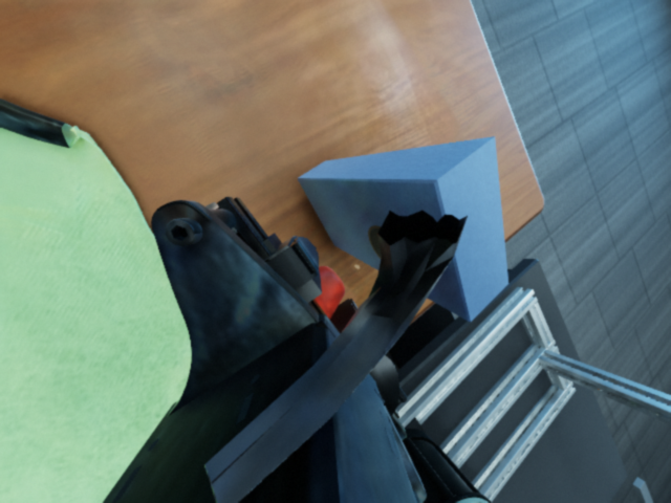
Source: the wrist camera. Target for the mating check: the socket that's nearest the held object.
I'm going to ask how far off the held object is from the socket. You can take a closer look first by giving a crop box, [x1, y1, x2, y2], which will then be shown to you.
[270, 160, 440, 330]
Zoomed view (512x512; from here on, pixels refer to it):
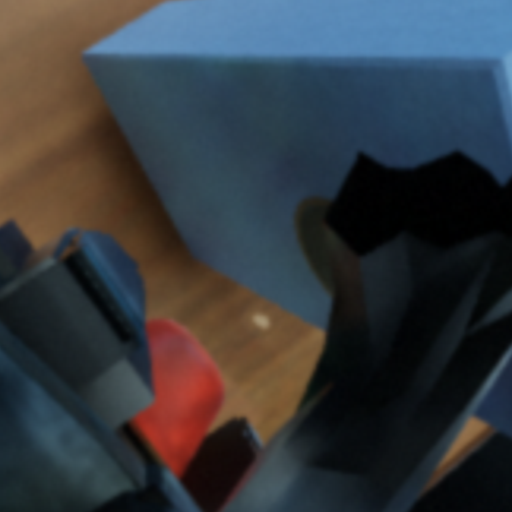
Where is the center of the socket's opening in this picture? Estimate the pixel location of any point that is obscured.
(360, 278)
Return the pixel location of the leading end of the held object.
(201, 350)
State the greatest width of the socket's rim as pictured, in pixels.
181 px
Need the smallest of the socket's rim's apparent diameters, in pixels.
73 px
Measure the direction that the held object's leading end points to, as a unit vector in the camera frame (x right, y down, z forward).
[0.77, -0.59, 0.24]
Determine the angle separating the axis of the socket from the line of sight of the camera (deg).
66 degrees
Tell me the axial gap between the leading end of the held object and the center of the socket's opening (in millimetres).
26.2 mm
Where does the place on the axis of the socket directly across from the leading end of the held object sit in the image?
(233, 380)
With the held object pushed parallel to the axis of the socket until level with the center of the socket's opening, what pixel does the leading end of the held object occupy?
(322, 256)
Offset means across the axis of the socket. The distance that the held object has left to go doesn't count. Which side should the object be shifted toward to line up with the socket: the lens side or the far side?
the lens side
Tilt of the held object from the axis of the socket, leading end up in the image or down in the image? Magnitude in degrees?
Up, 1 degree
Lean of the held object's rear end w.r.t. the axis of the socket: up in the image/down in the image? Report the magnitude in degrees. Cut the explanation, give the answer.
Down, 1 degree
